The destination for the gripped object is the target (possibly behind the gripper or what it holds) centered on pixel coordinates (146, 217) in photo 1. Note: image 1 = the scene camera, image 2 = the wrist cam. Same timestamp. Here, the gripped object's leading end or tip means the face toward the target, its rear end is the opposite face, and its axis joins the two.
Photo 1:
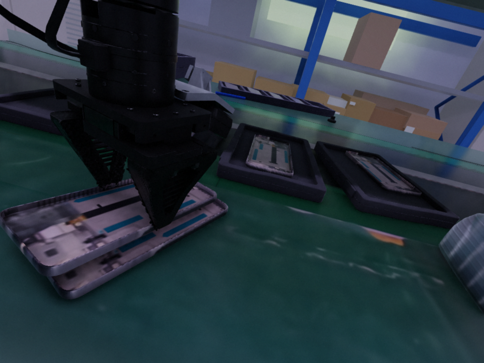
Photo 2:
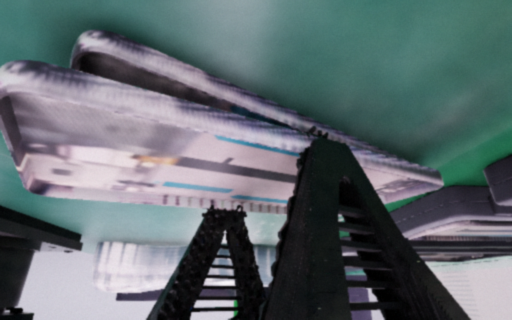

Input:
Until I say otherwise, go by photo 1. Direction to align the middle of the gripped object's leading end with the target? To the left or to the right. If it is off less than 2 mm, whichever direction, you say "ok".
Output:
Right
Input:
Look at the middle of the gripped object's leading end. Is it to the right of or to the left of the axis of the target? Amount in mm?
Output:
Left, 12.5 mm
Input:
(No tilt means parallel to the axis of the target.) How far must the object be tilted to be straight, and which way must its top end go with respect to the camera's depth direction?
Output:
3 degrees, top end toward the camera
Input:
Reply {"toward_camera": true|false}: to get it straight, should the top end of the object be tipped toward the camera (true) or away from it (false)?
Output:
{"toward_camera": true}
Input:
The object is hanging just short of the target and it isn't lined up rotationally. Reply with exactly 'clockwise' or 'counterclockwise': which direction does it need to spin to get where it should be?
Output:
clockwise
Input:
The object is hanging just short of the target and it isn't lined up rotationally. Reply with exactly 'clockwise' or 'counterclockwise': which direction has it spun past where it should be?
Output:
counterclockwise
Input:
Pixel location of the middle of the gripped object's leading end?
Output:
(132, 208)
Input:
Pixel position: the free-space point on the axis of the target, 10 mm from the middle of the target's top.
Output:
(147, 208)
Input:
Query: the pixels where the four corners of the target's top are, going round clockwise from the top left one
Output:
(18, 232), (186, 178), (231, 207), (64, 298)
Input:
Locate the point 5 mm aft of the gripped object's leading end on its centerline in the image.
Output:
(133, 203)
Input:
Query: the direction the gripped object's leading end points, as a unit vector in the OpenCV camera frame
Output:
[-0.24, 0.88, 0.41]
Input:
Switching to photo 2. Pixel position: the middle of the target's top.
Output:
(262, 167)
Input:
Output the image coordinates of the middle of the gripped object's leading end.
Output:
(261, 172)
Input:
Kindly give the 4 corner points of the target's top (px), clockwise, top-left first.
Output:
(70, 35), (425, 178), (321, 208), (57, 153)
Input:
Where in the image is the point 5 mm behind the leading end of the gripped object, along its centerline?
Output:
(261, 183)
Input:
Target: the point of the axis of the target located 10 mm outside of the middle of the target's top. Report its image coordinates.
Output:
(262, 186)
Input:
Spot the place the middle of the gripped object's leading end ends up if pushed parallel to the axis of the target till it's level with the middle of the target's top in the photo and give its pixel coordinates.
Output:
(260, 156)
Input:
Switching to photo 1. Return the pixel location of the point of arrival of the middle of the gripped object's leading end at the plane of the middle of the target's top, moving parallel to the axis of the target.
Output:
(132, 215)
